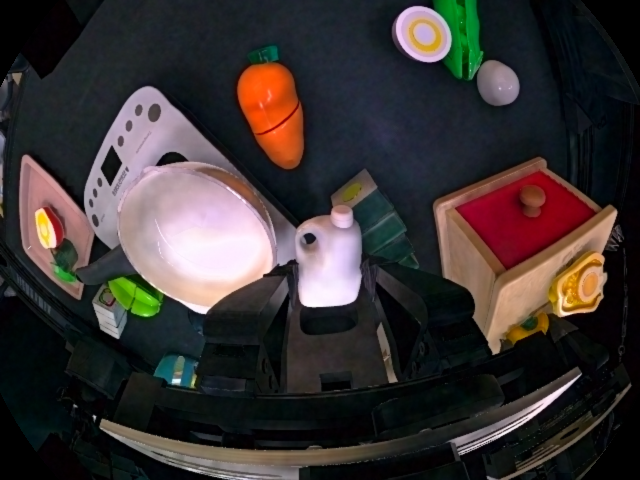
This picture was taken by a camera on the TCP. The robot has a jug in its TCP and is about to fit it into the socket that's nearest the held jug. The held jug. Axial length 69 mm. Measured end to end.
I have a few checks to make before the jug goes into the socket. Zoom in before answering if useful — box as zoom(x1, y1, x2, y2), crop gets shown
zoom(230, 170, 430, 370)
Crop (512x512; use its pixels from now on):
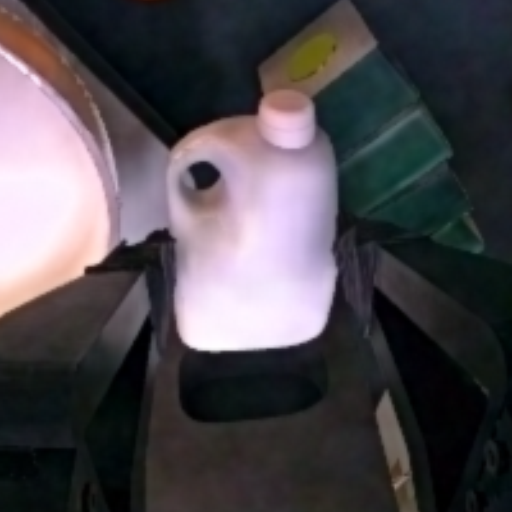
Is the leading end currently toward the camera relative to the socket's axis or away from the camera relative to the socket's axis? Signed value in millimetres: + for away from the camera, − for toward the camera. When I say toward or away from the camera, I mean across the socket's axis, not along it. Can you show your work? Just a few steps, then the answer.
Leading end at (251, 312), socket at (252, 377)
Gap along the axis ≈ 23.6 mm
Pushed straight in, it lands at (254, 361)
Its miss has a component of 15.4 px away from the camera
Scale that way ≈ 2.62 px/mm
Offset = 15.4 / 2.62 = 5.9 mm
Final answer: 5.9
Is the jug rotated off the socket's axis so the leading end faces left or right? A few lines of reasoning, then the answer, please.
Leading end at (251, 312)
50 mm back along its center line: (256, 171)
If it were straight, that would be at (241, 170)
The difference has a component of 14.6 px right
At about 4.36 px/mm, that's 14.6 / 4.36 = 3.3 mm
Its tail end leans asin(3.3 / 50) = 4° that way, so its leading end points left
Final answer: Left
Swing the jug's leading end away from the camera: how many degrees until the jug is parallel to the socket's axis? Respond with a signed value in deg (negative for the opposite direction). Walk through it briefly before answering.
If it were straight, the jug would be seen about 40° from end-on
It's seen about 40° from end-on
Its tail end leans 40 - 40 = 0°
Final answer: 0
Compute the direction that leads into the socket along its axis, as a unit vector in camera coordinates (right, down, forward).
[0.07, 0.79, 0.60]
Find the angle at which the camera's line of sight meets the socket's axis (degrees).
35°
